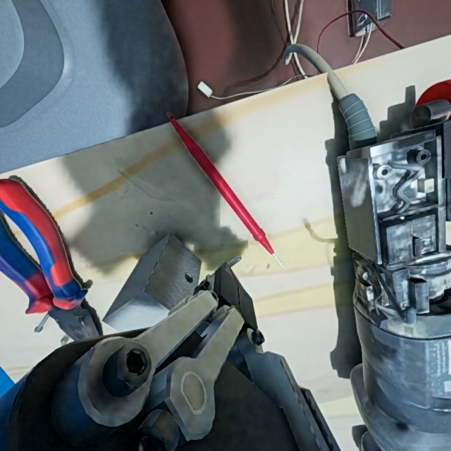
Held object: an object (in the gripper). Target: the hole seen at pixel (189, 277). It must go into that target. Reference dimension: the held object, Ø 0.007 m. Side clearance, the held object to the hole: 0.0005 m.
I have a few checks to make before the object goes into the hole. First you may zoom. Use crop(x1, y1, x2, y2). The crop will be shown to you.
crop(150, 220, 250, 320)
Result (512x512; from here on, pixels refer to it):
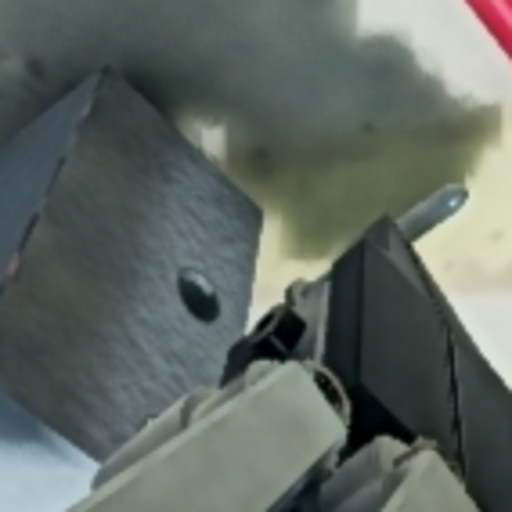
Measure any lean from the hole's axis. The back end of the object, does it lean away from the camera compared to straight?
No
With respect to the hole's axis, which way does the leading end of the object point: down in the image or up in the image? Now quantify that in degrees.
2° down
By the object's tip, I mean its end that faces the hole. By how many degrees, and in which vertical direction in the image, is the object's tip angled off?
2° down
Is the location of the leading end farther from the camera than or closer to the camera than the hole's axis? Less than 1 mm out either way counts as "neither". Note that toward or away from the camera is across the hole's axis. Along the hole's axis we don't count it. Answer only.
farther
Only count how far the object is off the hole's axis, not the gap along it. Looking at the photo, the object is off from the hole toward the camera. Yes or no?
No
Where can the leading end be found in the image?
(295, 309)
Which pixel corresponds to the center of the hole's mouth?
(199, 296)
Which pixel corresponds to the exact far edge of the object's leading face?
(306, 301)
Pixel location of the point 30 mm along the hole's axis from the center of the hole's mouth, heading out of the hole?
(363, 185)
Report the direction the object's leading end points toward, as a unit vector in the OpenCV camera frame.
[-0.74, 0.59, 0.33]
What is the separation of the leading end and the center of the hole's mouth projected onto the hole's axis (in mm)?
8.4
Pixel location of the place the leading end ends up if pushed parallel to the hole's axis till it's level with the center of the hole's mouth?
(252, 337)
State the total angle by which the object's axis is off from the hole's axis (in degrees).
5
